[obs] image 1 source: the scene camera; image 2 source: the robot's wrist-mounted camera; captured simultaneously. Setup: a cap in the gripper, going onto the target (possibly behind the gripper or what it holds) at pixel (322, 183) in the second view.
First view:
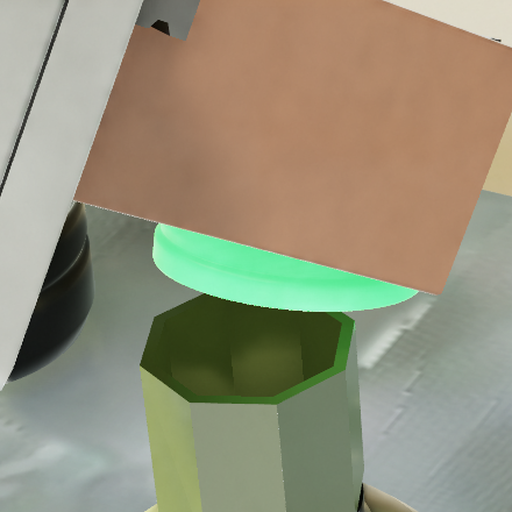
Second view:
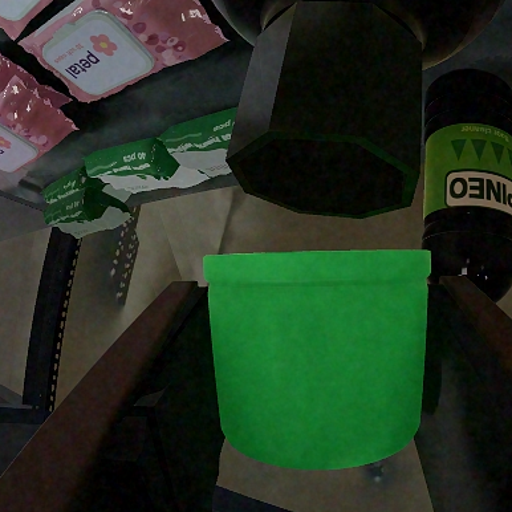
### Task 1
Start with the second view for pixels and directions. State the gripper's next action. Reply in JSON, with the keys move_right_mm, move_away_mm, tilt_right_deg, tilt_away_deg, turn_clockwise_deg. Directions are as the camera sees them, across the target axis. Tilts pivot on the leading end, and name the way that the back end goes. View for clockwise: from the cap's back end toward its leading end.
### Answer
{"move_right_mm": -0.4, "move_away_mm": -5.8, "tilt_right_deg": -9, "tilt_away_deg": -16, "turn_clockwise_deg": 0}
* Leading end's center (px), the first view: [288, 269]
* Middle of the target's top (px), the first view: [249, 341]
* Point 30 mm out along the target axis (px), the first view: [228, 106]
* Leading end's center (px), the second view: [316, 251]
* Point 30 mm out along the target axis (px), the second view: [290, 426]
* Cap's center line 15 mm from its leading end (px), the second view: [319, 359]
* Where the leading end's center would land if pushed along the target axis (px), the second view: [323, 201]
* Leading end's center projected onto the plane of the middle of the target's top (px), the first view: [292, 323]

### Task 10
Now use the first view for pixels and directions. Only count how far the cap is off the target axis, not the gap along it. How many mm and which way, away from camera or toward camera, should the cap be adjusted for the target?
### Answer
2.9 mm toward the camera.

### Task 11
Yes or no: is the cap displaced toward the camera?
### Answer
No
